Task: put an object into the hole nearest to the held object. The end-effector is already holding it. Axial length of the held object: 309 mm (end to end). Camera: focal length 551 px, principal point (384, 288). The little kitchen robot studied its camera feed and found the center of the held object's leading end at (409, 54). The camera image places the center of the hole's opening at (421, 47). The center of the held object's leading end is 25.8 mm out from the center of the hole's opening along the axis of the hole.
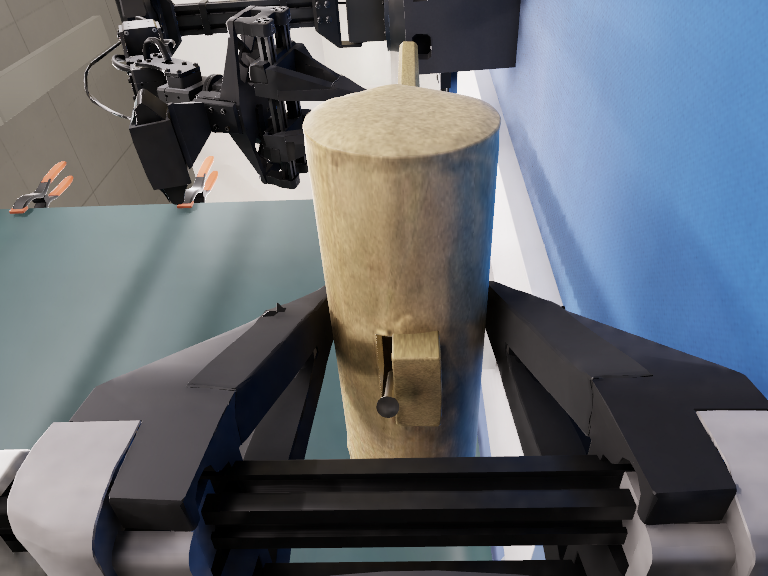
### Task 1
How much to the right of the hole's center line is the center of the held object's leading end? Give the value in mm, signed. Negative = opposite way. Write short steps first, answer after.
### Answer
Leading end at (409, 54), hole at (421, 47)
Gap along the axis ≈ 25.8 mm
Pushed straight in, it lands at (408, 40)
Its miss has a component of 12.8 px to the left
Scale that way ≈ 1.41 px/mm
Offset = 12.8 / 1.41 = 9.1 mm
Answer: -9.1
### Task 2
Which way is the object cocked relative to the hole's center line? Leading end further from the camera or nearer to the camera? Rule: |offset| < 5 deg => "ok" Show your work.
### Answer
Leading end at (409, 54)
50 mm back along its center line: (409, 76)
If it were straight, that would be at (410, 85)
The difference has a component of 9.3 px nearer to the camera
At about 1.61 px/mm, that's 9.3 / 1.61 = 5.8 mm
Its back end leans asin(5.8 / 50) = 7° that way, so its leading end points further from the camera
Answer: further
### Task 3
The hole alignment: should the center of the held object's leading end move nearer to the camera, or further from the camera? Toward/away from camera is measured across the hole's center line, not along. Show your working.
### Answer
Leading end at (409, 54), hole at (421, 47)
Gap along the axis ≈ 25.8 mm
Pushed straight in, it lands at (408, 40)
Its miss has a component of 8.0 px nearer to the camera
Scale that way ≈ 1.44 px/mm
Offset = 8.0 / 1.44 = 5.6 mm
Answer: further
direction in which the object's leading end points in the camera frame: [0.03, -0.60, 0.80]
